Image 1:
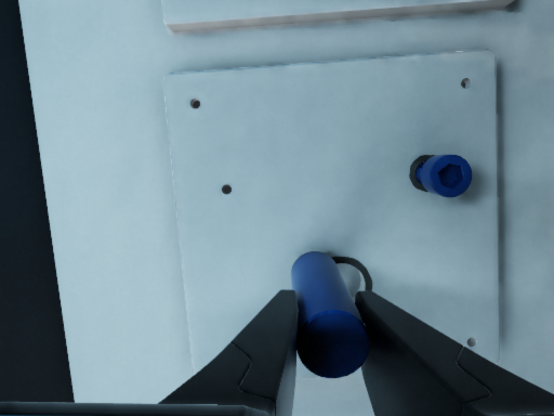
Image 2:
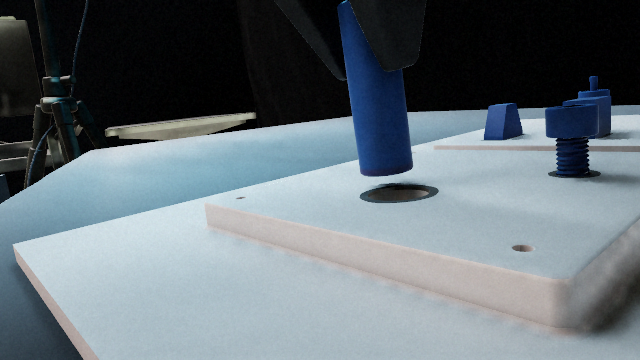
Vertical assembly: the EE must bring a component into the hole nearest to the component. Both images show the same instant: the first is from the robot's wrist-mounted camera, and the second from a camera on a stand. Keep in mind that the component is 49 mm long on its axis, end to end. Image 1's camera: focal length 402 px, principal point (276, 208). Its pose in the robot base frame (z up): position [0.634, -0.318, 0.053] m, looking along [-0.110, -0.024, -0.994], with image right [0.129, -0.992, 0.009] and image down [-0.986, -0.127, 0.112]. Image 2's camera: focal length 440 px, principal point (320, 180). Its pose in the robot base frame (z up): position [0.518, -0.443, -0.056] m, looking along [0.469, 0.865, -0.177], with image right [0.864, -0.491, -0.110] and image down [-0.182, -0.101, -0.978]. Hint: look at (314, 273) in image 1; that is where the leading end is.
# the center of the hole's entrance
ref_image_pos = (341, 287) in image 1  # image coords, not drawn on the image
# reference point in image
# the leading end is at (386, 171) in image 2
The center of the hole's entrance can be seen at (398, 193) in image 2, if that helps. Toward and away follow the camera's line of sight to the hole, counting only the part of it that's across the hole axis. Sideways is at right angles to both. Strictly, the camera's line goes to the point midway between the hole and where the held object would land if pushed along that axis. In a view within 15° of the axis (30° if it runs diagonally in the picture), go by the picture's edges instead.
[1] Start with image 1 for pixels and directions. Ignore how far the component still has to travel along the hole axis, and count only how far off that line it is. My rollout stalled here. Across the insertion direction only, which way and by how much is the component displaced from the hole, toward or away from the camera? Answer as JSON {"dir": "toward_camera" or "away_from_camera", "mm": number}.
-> {"dir": "toward_camera", "mm": 9.8}

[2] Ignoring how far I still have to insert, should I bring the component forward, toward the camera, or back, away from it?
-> I should bring it back.

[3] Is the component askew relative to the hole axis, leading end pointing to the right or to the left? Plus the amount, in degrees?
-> 2 degrees right

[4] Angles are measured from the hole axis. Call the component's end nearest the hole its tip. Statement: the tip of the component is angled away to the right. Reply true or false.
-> true

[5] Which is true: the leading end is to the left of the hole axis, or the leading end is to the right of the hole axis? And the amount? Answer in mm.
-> 6.4 mm left

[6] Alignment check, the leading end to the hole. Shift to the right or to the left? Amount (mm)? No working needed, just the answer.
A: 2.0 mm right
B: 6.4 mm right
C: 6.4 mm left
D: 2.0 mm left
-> B

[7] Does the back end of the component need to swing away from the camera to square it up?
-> No
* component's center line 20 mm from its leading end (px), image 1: (320, 295)
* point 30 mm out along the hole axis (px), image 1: (359, 320)
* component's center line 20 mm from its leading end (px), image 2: (378, 104)
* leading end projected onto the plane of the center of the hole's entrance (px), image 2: (388, 185)
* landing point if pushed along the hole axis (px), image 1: (313, 270)
